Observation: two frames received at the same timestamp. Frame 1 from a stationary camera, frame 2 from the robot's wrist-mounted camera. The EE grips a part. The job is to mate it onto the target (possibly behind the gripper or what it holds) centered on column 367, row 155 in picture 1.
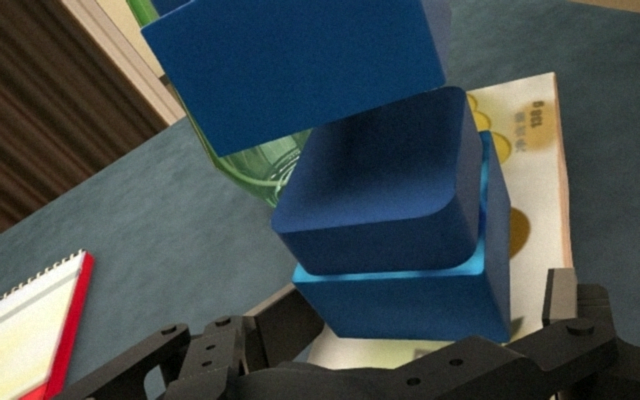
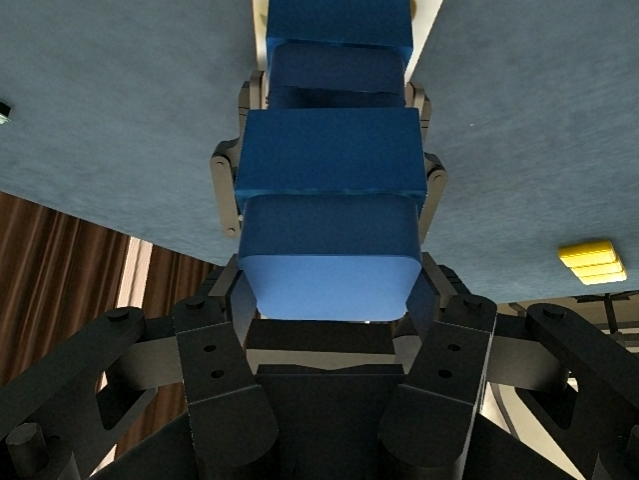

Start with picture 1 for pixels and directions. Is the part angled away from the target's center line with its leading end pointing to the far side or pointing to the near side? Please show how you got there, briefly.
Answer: If it were straight, the part would be seen about 67° from end-on
It's seen about 75° from end-on
Its back end leans 75 - 67 = 8° to the far side, so its leading end points to the near side
Final answer: Near side
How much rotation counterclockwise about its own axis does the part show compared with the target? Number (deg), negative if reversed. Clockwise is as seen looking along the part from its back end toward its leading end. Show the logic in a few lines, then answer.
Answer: Across its leading end, its midline runs from [258, 110] to [449, 40]
Matched to the target, that would run from [262, 106] to [448, 44]
So it's rolled about 6° counterclockwise
Final answer: +6
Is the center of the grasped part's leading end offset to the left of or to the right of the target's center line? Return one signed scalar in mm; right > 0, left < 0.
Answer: +4.1
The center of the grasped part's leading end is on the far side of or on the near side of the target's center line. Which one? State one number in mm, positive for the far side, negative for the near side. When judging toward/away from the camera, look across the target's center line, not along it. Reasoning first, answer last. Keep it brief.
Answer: Picture 1: leading end at [344, 79], target at [367, 155]
Picture 2: leading end at [333, 165], target at [332, 132]
Let g be the gap along the axis, d the offset away from picture 1's camera, and s the offset to the right in picture 1
s ≈ 4.1 mm
In picture 1 it looks 23.6 mm out along the axis: 0.84 g + 0.55 d - 0.01 s = 23.6
In picture 2 it looks 13.7 mm out along the axis: 0.82 g - 0.53 d - 0.22 s = 13.7
Solving: g = 22.9 mm, d = 7.9 mm
Final answer: +7.9
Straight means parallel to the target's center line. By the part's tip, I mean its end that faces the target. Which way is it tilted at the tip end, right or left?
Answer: left
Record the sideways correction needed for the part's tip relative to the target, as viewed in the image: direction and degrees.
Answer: Right, 3°
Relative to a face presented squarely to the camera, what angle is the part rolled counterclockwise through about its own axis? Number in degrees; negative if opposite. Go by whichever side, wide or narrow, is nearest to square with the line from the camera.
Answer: -19
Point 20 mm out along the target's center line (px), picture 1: [341, 104]
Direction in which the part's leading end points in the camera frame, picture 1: [0.41, 0.79, 0.45]
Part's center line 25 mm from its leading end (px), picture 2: [332, 213]
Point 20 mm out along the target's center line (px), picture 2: [331, 169]
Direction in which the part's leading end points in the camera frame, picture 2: [0.03, -0.87, 0.50]
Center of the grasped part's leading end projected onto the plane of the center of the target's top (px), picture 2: [334, 120]
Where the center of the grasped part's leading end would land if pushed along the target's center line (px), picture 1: [372, 137]
